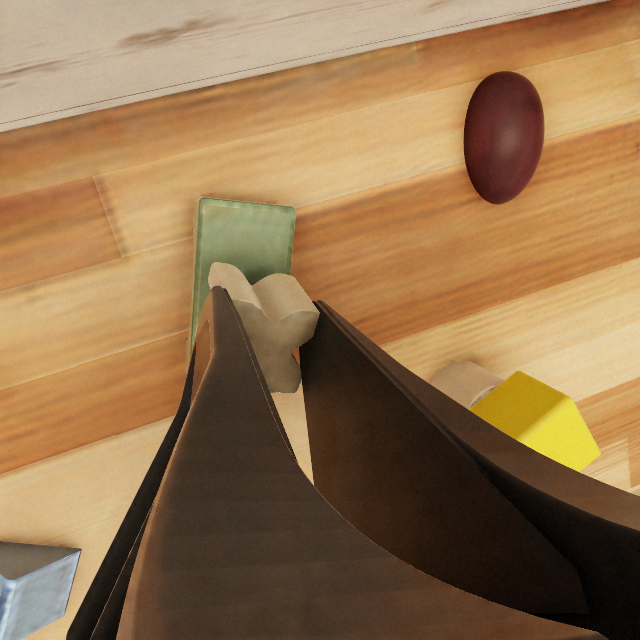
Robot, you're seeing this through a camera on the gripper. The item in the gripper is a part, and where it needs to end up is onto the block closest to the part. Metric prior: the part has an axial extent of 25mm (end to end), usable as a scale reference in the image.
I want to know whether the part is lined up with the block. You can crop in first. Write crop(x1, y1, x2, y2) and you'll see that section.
crop(140, 130, 480, 470)
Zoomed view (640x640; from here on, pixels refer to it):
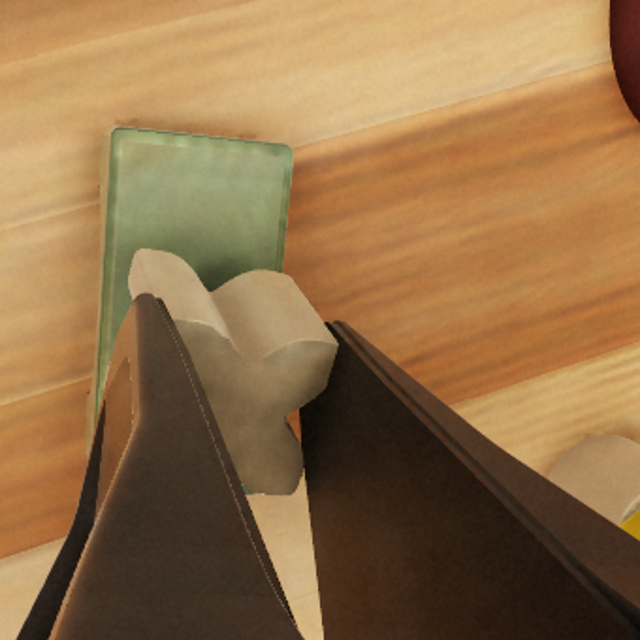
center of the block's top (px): (192,323)
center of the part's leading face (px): (197,333)
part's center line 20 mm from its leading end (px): (226,395)
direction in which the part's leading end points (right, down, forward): [-0.31, -0.43, 0.85]
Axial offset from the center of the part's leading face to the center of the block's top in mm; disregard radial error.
Unclear when looking along the axis: about 4 to 21 mm. A look from the side would settle it.
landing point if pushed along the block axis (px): (183,313)
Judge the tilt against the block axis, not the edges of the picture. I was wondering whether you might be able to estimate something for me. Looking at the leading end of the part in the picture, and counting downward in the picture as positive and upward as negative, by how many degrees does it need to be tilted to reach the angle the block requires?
+12.4°
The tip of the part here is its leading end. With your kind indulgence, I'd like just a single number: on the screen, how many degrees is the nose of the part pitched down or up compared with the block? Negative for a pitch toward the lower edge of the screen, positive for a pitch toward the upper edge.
+12.4°
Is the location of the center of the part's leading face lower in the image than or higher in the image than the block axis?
higher
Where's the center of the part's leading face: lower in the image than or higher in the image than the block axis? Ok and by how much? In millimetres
higher, 1.9 mm
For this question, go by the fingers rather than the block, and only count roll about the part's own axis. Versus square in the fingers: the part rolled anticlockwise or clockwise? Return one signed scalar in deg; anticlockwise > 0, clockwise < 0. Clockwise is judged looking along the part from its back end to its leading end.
-1.3
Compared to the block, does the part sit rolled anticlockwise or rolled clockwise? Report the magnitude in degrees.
clockwise, 7.5 deg
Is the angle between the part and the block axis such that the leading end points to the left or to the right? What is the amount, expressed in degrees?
left, 2.4 deg
